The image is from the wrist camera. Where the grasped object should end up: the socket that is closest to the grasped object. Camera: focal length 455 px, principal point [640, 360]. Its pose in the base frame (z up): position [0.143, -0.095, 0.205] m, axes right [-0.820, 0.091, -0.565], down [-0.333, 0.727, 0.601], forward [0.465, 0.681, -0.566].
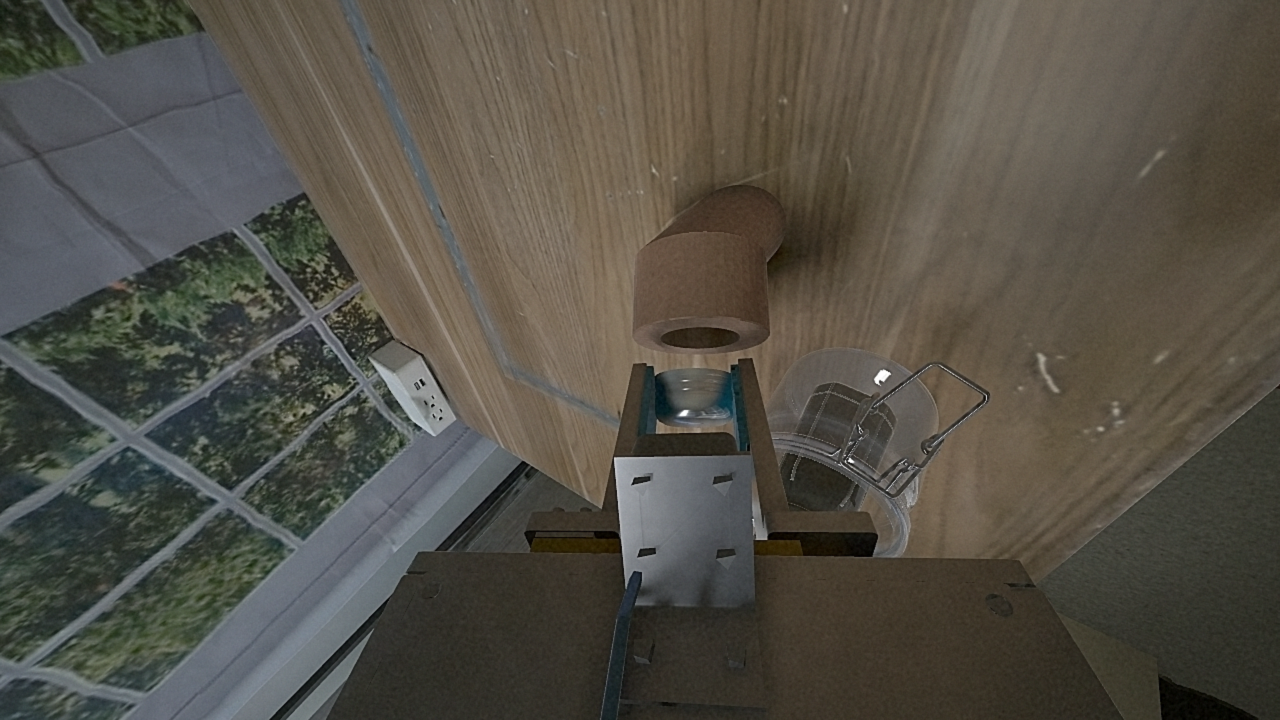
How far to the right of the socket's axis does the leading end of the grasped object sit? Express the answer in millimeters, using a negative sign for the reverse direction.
-3.0
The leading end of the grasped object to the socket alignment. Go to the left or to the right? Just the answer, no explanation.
right
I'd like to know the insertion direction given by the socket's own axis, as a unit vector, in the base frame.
[0.41, -0.55, -0.72]
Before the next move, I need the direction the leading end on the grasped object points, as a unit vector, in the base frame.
[0.43, -0.52, -0.73]
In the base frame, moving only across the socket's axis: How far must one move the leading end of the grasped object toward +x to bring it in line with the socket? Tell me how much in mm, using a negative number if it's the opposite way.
-1.6
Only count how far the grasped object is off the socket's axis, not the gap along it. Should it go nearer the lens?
No
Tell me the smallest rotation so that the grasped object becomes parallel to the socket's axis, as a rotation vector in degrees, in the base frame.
[-2, 0, -1]
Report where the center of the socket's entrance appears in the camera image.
[699, 338]
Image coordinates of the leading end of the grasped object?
[693, 377]
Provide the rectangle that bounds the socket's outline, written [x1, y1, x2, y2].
[660, 327, 740, 348]
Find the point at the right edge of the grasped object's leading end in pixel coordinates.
[732, 376]
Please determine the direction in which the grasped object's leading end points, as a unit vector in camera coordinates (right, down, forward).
[0.01, -0.97, 0.26]
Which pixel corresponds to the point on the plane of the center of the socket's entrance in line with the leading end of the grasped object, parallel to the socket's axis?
[693, 336]
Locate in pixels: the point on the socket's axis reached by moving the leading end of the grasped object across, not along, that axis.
[700, 378]
